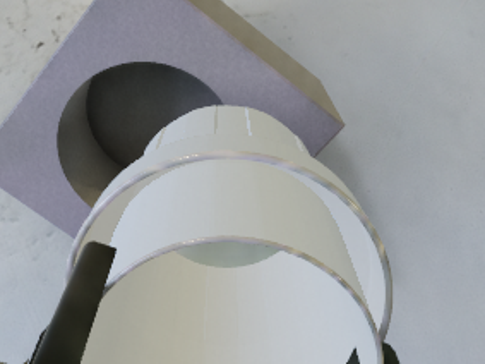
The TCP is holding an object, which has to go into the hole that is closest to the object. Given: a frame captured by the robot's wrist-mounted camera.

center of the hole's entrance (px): (146, 148)
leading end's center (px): (226, 188)
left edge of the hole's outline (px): (57, 130)
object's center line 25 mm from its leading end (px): (226, 237)
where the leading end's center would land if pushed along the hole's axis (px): (227, 140)
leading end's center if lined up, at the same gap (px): (128, 198)

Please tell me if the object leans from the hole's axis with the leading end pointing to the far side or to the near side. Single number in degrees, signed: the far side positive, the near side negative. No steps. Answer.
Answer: 1.5

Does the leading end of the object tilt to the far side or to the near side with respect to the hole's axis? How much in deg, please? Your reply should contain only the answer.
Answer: 1.5° to the far side

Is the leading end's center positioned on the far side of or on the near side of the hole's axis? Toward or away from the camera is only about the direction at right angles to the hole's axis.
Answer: near side

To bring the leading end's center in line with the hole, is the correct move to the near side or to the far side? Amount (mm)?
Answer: 10.6 mm to the far side

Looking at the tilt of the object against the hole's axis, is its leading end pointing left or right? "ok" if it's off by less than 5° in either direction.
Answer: ok
